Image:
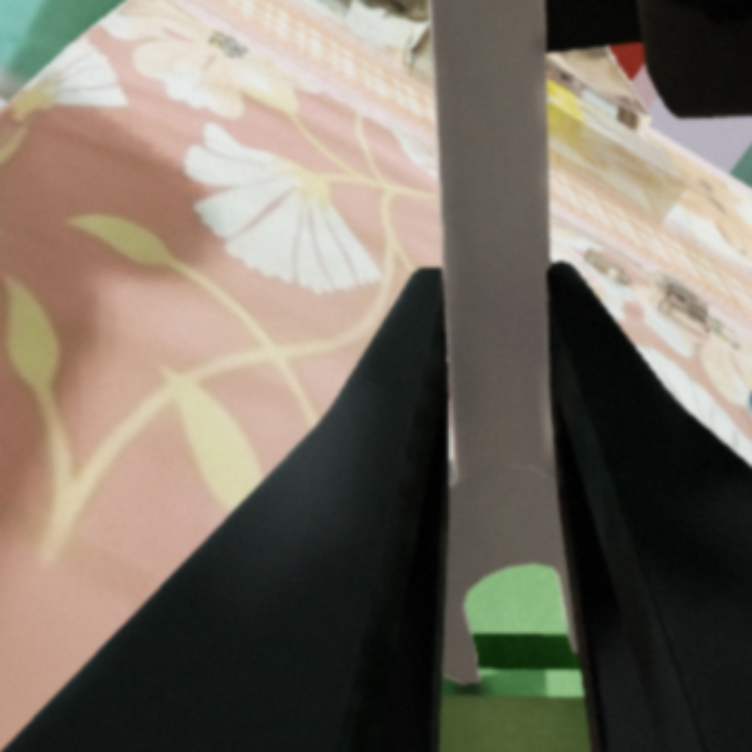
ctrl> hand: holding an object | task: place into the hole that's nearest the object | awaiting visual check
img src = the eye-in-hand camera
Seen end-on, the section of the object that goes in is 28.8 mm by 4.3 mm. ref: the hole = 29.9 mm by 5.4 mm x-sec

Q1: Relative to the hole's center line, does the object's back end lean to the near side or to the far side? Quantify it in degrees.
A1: near side, 6°
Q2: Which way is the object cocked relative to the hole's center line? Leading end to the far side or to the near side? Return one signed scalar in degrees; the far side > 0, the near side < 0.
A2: 6
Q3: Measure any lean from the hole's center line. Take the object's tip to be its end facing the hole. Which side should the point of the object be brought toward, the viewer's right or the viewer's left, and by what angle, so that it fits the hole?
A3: The viewer's left, 3°
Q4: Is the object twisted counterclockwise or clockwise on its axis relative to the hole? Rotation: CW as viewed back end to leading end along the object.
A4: counterclockwise
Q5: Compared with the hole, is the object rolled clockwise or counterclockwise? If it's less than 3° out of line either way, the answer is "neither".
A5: counterclockwise
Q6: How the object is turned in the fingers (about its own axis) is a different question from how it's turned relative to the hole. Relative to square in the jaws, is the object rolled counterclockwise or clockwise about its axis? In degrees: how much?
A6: counterclockwise, 10°
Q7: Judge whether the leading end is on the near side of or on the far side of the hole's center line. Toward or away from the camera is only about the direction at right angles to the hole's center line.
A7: near side
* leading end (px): (511,659)
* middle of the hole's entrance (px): (582,652)
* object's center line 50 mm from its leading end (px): (493,318)
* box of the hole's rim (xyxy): [469, 632, 700, 672]
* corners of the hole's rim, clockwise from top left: (469,632), (691,636), (700,672), (469,668)
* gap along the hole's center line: 2.2 mm
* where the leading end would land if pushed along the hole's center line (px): (511,674)
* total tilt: 6°
